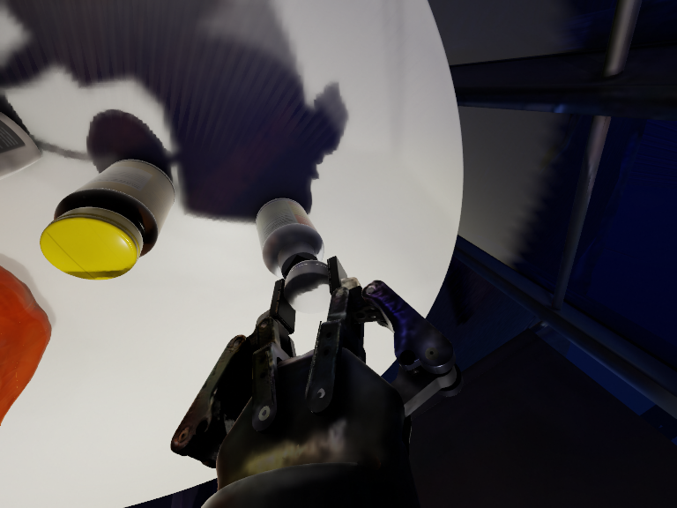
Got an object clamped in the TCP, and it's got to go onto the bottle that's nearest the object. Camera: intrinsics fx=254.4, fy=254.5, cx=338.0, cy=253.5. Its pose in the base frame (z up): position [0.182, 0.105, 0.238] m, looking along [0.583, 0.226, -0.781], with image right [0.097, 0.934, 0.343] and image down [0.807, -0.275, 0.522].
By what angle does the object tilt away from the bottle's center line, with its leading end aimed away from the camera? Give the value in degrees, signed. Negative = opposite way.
4.3
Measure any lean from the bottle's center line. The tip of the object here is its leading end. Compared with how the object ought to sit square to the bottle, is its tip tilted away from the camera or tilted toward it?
Away from the camera
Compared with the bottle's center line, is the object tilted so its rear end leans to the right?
No
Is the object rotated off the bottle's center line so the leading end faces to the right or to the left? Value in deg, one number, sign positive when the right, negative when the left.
14.8
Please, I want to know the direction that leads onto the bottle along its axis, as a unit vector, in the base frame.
[0.00, 0.00, -1.00]
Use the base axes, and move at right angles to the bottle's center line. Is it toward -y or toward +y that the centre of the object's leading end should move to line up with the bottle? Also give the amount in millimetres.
-y, 4 mm
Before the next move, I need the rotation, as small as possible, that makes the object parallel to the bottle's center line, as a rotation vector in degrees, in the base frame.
[-15, 2, 0]
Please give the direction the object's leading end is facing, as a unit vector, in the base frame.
[0.04, 0.26, -0.96]
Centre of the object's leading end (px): (311, 279)
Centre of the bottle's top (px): (300, 268)
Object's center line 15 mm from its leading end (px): (311, 292)
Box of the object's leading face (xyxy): [287, 260, 335, 297]
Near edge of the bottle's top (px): (294, 253)
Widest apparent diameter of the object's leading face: 48 px
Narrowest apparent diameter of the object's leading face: 37 px
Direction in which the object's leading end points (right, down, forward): [-0.08, -0.54, 0.83]
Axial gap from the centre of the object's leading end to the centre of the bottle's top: 20 mm
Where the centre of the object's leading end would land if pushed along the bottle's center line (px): (305, 265)
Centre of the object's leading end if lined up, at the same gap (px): (306, 283)
